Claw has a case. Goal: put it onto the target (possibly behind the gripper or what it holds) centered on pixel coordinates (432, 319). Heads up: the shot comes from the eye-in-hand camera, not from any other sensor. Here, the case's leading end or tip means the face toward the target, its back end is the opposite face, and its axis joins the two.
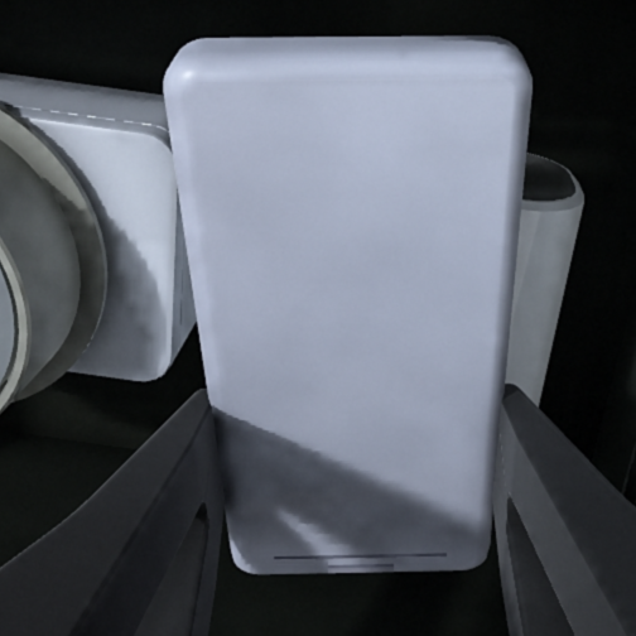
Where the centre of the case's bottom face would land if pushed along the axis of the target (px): [366, 279]
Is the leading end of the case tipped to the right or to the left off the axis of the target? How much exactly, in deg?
Left, 5.3°
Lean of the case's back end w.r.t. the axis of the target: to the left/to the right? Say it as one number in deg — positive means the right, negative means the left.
5.3
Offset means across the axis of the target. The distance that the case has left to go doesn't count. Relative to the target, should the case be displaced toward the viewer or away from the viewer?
Away from the viewer
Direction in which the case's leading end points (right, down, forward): [-0.02, -0.49, 0.87]
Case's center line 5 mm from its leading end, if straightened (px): [352, 354]
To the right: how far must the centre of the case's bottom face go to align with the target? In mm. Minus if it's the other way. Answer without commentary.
11
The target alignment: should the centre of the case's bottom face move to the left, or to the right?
Right
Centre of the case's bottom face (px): [356, 334]
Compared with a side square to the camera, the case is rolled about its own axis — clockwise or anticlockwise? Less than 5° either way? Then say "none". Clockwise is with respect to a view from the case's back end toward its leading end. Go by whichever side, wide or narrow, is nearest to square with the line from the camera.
none
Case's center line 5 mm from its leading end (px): [355, 359]
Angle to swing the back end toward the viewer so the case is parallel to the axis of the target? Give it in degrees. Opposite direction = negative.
9.2
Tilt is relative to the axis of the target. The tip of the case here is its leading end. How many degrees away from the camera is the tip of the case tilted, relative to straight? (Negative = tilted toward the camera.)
-9.2°
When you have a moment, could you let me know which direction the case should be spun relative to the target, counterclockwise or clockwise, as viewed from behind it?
Clockwise
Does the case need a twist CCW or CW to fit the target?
It needs a 7.1° twist CW.
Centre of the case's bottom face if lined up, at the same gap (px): [432, 379]
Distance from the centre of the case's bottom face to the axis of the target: 12 mm
